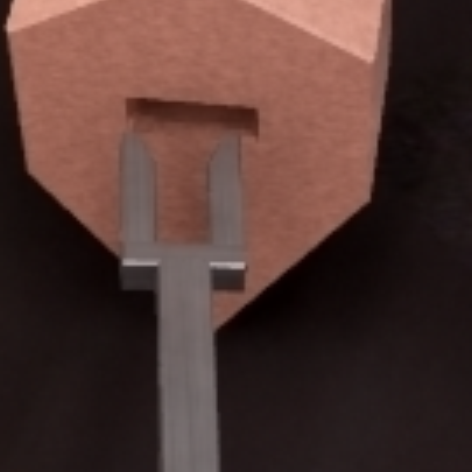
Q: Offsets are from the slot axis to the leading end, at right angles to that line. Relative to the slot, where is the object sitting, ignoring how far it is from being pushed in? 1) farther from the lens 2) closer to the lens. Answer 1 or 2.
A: 2
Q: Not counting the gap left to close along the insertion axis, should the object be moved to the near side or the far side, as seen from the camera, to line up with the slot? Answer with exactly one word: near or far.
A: far
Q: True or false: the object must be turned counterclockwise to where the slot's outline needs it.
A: True
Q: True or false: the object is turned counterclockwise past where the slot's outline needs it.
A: False
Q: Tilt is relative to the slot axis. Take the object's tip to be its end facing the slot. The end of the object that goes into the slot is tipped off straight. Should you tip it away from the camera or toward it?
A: toward
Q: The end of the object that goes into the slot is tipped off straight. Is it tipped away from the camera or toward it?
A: away
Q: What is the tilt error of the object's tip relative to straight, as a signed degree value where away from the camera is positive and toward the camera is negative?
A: +7.7°
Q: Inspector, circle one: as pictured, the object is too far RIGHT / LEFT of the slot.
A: Left
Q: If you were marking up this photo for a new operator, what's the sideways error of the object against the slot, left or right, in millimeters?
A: Left, 0.8 mm
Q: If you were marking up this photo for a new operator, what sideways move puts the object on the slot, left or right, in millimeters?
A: Right, 0.8 mm
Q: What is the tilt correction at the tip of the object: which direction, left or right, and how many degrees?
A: Right, 9.0°
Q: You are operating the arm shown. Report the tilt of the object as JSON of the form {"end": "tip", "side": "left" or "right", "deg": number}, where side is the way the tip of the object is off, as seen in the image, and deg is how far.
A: {"end": "tip", "side": "left", "deg": 9.0}
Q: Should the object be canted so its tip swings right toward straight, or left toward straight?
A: Right
